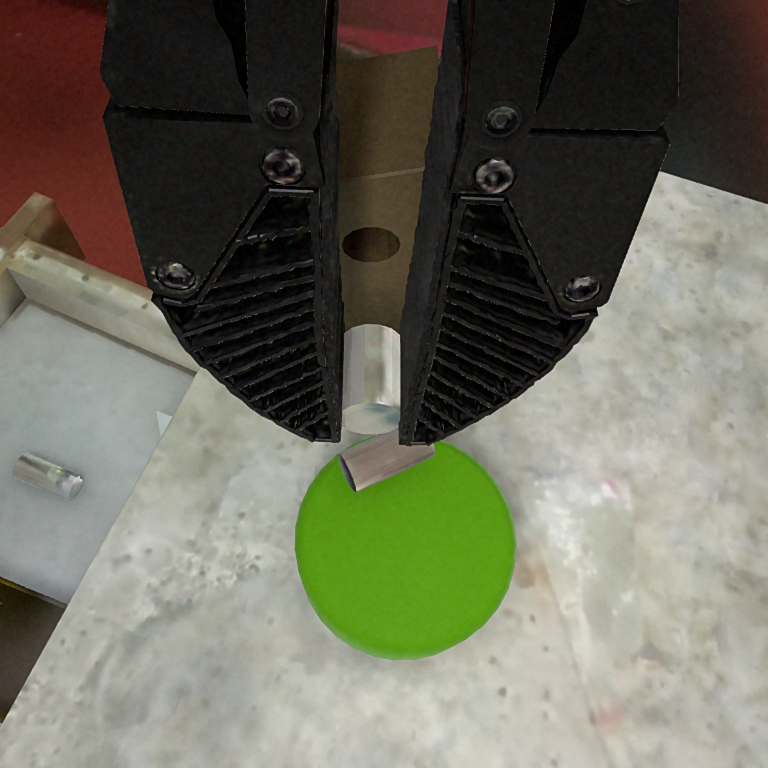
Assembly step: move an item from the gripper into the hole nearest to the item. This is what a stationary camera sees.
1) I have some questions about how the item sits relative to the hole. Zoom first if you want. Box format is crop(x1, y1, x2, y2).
crop(150, 160, 470, 480)
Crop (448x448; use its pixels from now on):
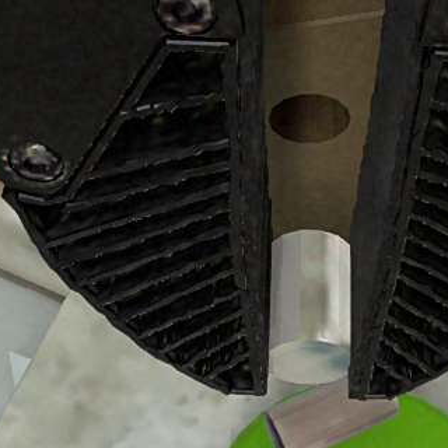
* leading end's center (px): [309, 253]
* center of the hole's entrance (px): [309, 119]
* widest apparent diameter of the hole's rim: 82 px
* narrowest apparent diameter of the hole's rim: 49 px
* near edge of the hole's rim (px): [308, 93]
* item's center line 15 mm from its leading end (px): [309, 339]
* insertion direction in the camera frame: [-0.03, -0.91, 0.42]
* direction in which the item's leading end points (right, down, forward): [0.00, -0.85, 0.53]
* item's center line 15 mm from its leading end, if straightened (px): [312, 344]
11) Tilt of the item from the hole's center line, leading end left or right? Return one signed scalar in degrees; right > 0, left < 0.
1
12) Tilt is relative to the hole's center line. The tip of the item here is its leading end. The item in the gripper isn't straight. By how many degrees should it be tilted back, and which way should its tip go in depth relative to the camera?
7°, tip toward the camera
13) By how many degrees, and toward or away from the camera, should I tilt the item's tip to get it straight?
7 degrees, toward the camera.
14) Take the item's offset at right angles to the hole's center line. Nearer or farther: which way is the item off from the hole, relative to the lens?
Nearer
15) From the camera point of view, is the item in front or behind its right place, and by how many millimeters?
In front, 2.5 mm
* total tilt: 7°
